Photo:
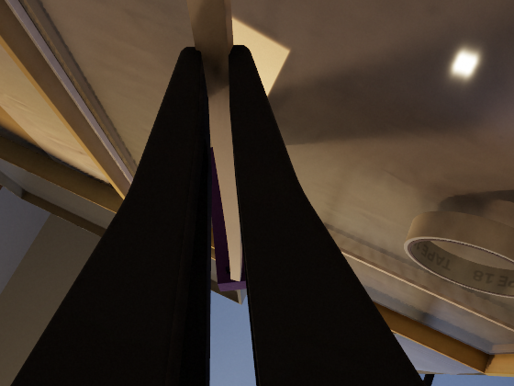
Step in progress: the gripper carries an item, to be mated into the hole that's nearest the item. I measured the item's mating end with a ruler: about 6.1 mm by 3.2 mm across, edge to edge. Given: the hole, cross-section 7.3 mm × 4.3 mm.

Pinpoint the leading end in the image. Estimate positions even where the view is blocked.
x=235, y=277

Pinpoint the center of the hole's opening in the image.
x=231, y=269

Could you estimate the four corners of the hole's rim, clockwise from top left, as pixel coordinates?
x=225, y=266, x=237, y=265, x=237, y=272, x=225, y=273

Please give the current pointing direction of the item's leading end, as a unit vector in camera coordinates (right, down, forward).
[-0.01, 0.34, 0.94]

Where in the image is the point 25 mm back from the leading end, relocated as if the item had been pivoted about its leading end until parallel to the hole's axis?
x=234, y=270

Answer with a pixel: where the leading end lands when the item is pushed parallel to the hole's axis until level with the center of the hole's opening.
x=235, y=278

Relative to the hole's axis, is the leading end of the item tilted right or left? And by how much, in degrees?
0°

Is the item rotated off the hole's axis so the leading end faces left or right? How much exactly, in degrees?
0°

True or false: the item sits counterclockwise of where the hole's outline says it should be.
False.

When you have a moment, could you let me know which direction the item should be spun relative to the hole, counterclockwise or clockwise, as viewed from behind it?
Counterclockwise

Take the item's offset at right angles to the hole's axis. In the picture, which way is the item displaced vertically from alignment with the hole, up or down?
Down

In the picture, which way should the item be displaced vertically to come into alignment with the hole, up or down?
Up

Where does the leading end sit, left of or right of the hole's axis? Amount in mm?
2.7 mm right

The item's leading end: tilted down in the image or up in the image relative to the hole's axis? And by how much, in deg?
1° down

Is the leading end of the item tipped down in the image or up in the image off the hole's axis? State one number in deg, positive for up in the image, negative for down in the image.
-1
